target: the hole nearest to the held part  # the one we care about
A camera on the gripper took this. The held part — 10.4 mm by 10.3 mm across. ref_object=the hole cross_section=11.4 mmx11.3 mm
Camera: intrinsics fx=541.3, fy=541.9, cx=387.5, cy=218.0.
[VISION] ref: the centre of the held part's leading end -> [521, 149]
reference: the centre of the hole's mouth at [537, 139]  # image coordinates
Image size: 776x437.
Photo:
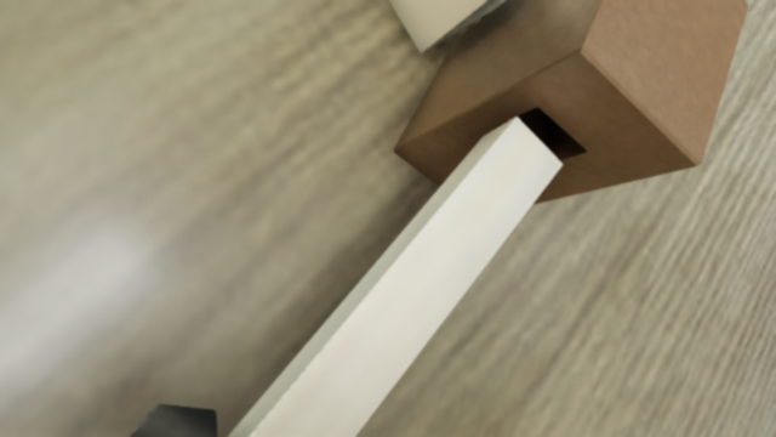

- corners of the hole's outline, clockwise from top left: [490, 128], [537, 106], [588, 151], [536, 168]
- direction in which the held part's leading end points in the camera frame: [0.62, -0.72, 0.31]
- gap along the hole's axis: 3 mm
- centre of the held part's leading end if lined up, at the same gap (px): [530, 155]
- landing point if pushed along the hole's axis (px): [529, 133]

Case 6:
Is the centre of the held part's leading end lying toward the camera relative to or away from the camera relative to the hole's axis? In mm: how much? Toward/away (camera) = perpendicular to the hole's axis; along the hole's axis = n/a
toward, 1 mm

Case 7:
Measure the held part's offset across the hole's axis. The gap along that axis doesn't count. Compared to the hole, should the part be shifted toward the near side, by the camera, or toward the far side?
Toward the far side, 1 mm.

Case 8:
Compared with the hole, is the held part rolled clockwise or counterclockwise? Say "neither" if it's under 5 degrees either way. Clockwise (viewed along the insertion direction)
counterclockwise

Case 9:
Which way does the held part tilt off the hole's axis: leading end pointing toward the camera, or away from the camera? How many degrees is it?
0 degrees

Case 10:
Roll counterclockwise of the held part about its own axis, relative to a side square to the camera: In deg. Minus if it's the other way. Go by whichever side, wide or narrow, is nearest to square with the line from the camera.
-15

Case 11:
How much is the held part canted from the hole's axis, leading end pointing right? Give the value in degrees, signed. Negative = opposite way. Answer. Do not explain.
12

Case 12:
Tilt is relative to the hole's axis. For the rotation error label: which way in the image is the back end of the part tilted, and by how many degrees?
Left, 12°
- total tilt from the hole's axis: 12 degrees
